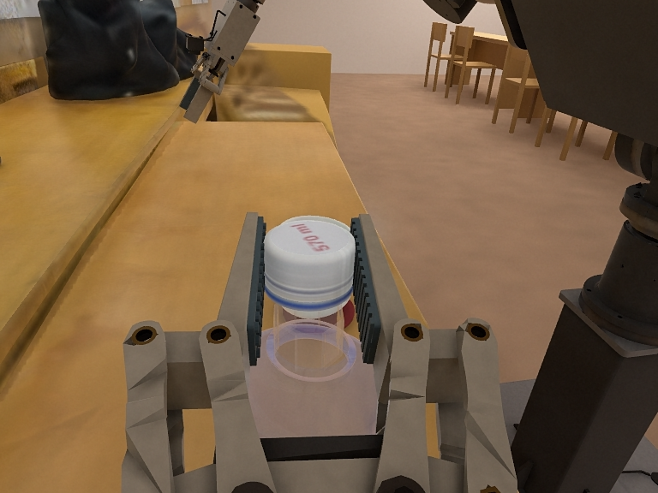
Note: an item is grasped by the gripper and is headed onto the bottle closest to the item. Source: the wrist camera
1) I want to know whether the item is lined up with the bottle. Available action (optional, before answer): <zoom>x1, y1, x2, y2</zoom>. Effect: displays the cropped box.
<zoom>240, 200, 390, 350</zoom>
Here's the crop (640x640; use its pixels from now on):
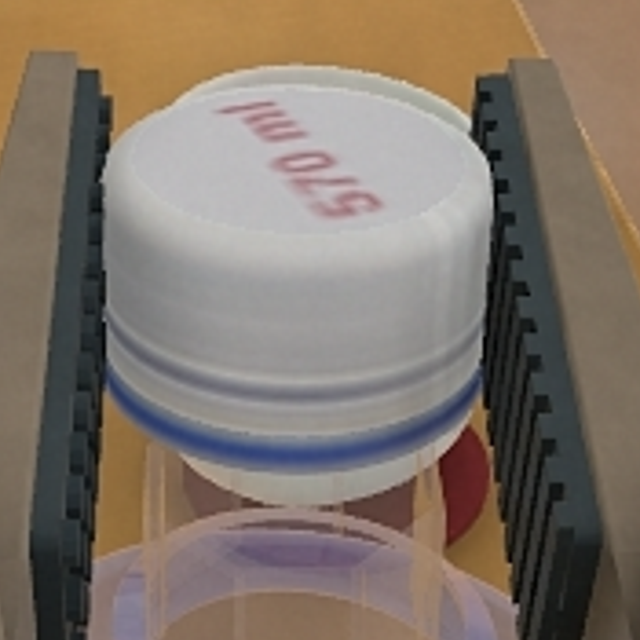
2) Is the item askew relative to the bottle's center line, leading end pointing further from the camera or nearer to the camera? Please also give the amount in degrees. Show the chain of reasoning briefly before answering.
If it were straight, the item would be seen about 55° from end-on
It's seen about 58° from end-on
Its rear end leans 58 - 55 = 3° further from the camera, so its leading end points nearer to the camera
Final answer: 3° nearer
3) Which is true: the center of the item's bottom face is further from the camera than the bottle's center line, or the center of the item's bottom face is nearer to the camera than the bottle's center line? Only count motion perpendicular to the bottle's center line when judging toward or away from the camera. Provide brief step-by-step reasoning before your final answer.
Leading end at (293, 366), bottle at (291, 479)
Gap along the axis ≈ 8.8 mm
Pushed straight on, it lands at (292, 445)
Its miss has a component of 33.8 px further from the camera
Scale that way ≈ 6.82 px/mm
Offset = 33.8 / 6.82 = 5.0 mm
Final answer: Further
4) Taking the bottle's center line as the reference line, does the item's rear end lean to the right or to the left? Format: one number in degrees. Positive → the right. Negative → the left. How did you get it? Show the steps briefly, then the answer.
Leading end at (293, 366)
20 mm back along its center line: (299, 165)
If it were straight, that would be at (296, 170)
The difference has a component of 3.0 px to the right
At about 11.87 px/mm, that's 3.0 / 11.87 = 0.3 mm
Its rear end leans asin(0.3 / 20) = 1° that way, so its leading end points to the left
Final answer: 1
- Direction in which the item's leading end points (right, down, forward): [-0.04, 0.89, 0.45]
